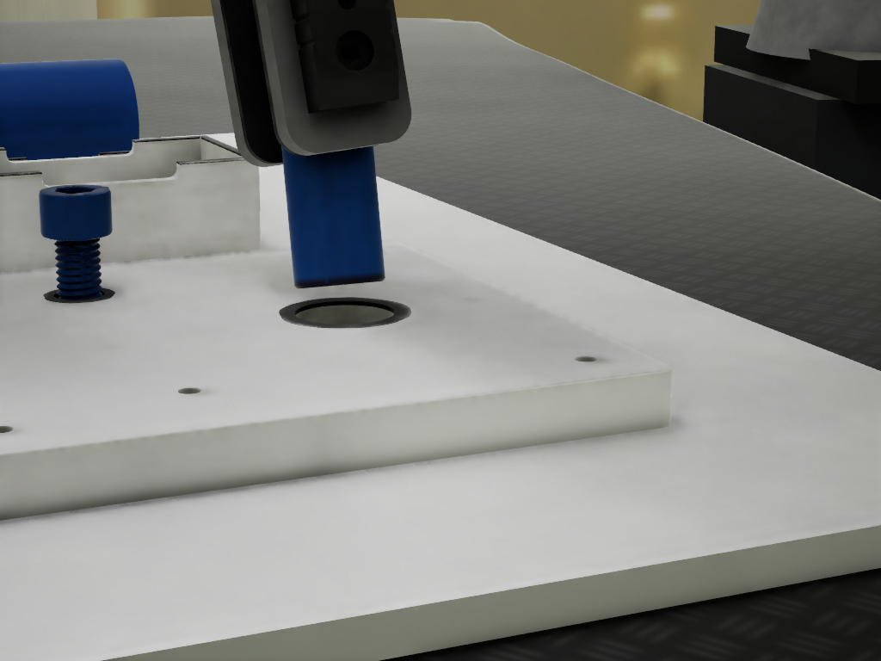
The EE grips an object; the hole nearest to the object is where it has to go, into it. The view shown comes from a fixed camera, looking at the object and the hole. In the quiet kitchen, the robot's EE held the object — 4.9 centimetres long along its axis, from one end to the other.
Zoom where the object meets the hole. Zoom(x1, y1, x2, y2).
zoom(230, 140, 470, 380)
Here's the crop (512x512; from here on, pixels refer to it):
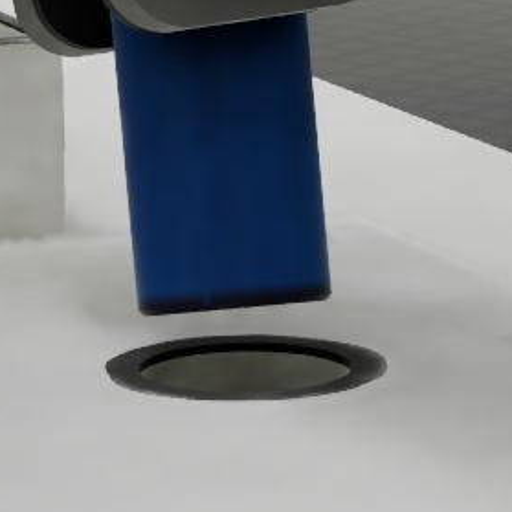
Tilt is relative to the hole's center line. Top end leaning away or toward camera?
away
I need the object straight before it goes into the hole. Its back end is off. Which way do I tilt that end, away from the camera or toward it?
Toward the camera.
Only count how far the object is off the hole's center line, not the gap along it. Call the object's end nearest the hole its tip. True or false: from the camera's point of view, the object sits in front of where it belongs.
False
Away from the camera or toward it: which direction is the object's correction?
Toward the camera.
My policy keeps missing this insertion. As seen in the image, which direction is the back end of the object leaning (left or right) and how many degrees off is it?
Left, 4 degrees
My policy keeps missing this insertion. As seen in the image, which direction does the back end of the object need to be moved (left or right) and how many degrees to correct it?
Right, 4 degrees
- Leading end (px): [235, 308]
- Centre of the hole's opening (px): [245, 366]
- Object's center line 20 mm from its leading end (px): [212, 59]
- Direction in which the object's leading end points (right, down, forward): [0.09, 1.00, 0.03]
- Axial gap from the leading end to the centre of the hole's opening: 0.0044 m
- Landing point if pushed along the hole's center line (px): [236, 361]
